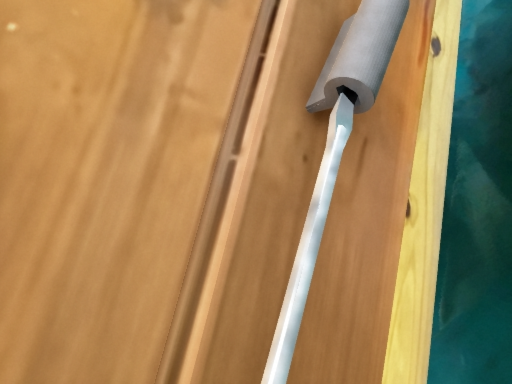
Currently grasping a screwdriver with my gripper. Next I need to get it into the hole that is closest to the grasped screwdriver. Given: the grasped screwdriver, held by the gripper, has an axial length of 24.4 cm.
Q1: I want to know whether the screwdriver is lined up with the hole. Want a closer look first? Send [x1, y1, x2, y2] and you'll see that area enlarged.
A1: [280, 60, 390, 170]
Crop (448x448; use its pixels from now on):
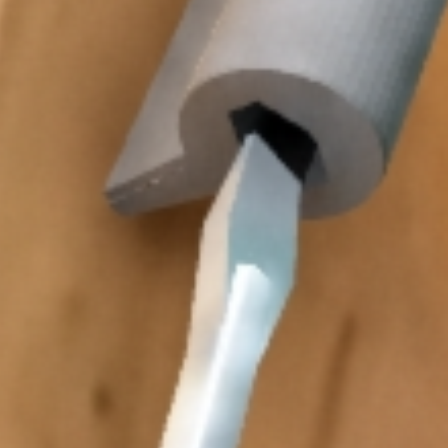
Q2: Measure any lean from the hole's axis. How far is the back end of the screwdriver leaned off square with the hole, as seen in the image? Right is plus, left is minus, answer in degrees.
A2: 5°
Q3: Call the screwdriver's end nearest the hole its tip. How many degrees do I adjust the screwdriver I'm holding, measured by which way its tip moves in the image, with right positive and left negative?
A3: 5°
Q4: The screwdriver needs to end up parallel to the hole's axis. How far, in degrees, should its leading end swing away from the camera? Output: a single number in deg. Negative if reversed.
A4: -6
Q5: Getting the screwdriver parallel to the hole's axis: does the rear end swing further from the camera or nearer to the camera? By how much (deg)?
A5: 6 degrees further
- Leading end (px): [273, 159]
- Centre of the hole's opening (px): [279, 147]
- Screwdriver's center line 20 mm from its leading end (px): [231, 320]
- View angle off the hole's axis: 49 degrees
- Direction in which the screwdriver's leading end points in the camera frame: [0.29, -0.80, 0.53]
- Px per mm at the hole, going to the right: 10.9
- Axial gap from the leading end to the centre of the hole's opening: 0.002 m
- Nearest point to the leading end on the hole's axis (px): [272, 164]
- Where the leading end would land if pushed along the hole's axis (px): [280, 142]
